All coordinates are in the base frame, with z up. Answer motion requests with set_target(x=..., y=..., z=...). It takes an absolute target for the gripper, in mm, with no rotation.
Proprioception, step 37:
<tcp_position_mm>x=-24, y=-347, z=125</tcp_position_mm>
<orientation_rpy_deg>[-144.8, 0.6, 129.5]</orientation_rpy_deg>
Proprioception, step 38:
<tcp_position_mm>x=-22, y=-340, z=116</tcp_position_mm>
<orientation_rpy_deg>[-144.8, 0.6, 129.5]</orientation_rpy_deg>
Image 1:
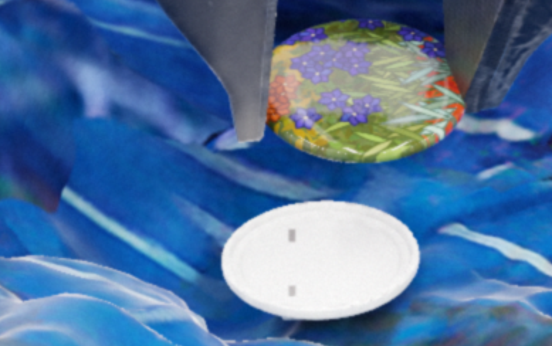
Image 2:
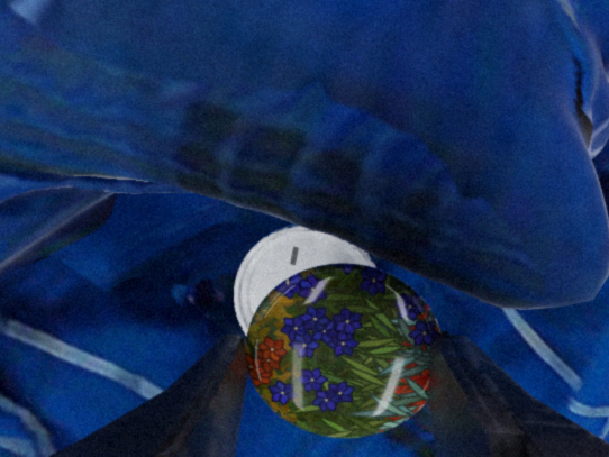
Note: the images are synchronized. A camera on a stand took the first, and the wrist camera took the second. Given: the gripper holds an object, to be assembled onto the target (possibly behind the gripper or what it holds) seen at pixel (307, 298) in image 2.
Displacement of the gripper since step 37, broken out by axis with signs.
x=2, y=7, z=-9
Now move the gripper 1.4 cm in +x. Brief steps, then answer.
Now at x=-22, y=-340, z=116
Move by x=14, y=0, z=0
x: -22 + 14 = -8
y: -340 + 0 = -340
z: 116 + 0 = 116
Final answer: set_target(x=-8, y=-340, z=116)
